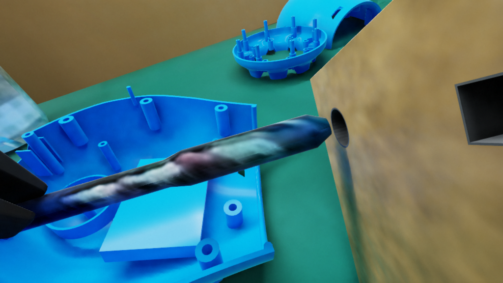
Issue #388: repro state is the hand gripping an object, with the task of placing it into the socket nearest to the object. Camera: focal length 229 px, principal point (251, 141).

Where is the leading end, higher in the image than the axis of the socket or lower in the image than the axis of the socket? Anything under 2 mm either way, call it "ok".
ok
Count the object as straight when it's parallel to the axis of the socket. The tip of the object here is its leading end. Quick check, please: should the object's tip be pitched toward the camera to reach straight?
No
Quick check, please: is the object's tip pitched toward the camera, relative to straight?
Yes
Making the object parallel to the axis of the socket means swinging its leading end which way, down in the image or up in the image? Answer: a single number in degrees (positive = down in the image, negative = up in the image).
2.5
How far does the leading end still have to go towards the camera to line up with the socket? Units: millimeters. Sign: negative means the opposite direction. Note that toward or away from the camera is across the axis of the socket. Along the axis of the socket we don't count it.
0.7
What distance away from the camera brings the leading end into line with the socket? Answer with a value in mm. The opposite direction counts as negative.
-0.7
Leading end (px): (328, 126)
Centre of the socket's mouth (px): (339, 127)
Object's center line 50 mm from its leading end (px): (189, 167)
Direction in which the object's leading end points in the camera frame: [0.96, -0.28, -0.05]
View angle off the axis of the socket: 68.7°
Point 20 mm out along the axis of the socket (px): (281, 142)
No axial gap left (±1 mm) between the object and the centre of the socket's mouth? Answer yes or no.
No
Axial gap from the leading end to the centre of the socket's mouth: 3.2 mm
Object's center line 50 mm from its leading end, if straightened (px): (185, 161)
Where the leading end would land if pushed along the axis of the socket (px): (337, 123)
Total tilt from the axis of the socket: 4.0°
